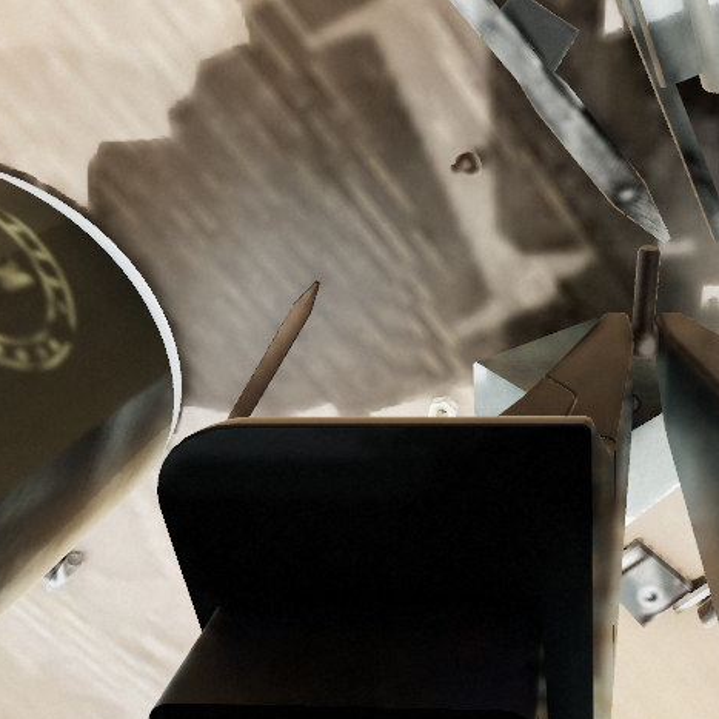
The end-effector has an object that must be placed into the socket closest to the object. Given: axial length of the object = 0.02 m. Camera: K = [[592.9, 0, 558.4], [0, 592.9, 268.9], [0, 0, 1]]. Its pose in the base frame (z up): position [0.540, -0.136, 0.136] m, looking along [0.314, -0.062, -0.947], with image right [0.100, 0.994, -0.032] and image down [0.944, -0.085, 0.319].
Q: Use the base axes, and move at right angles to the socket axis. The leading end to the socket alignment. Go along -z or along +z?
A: +z
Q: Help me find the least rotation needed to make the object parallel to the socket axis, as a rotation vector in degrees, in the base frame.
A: [0, -2, 0]
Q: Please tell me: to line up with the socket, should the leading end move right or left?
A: left
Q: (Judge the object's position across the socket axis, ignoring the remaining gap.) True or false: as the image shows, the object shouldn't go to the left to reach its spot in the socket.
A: False
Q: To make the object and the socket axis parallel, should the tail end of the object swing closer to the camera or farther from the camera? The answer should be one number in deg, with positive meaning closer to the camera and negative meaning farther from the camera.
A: -2
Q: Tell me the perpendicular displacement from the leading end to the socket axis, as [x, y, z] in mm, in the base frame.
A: [-0.5, -4.1, 3.4]
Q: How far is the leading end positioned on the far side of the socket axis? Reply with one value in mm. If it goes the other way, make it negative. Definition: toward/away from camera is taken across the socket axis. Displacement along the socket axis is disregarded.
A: 3.8
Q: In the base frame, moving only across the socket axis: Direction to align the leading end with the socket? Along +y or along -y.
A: -y
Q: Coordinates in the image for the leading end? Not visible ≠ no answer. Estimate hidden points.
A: (640, 351)
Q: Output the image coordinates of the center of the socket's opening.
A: (616, 401)
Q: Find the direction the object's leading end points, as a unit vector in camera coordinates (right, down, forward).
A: [-0.03, 0.94, 0.35]
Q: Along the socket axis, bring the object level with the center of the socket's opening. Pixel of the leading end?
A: (637, 393)
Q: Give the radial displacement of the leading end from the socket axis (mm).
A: 5.3 mm
